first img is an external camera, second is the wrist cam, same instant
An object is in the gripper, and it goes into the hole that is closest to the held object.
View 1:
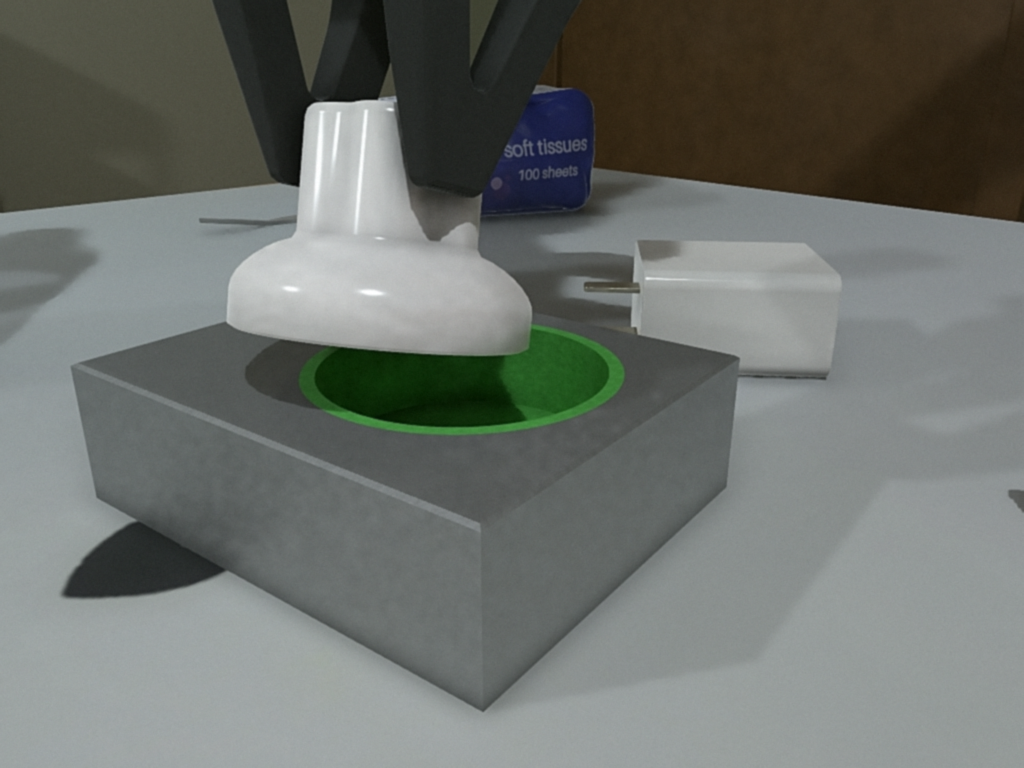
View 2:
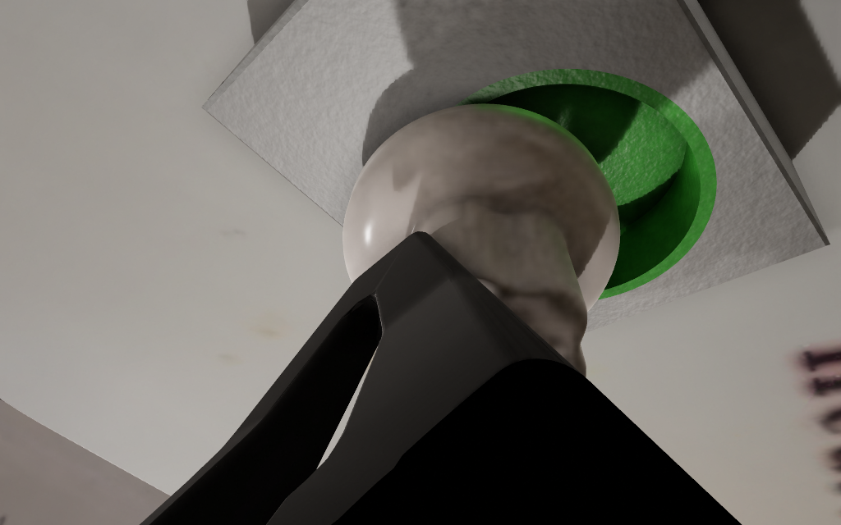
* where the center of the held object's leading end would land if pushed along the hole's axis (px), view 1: (383, 376)
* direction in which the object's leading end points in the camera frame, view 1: [-0.10, 0.99, 0.12]
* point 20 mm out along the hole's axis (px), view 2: (552, 281)
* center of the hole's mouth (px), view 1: (463, 367)
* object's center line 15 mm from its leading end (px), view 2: (481, 275)

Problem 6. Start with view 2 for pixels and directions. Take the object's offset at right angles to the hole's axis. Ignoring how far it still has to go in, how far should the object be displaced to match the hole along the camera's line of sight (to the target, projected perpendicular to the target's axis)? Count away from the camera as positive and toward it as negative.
-2 mm

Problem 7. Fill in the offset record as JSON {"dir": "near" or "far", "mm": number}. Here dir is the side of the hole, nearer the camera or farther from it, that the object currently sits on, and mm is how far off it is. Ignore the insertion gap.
{"dir": "far", "mm": 2}
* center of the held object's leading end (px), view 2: (477, 231)
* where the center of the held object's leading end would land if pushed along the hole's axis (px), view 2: (481, 207)

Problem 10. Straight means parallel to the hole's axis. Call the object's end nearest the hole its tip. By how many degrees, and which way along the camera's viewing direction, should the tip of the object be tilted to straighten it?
13° toward the camera

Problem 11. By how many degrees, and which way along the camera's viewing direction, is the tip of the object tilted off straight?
13° away from the camera
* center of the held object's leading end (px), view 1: (381, 336)
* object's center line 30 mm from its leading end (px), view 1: (396, 155)
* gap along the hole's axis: 7 mm
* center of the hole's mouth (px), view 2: (554, 206)

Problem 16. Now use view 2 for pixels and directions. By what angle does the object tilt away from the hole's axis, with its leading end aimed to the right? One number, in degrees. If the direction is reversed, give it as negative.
-9
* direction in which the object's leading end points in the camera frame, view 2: [0.03, -0.54, 0.84]
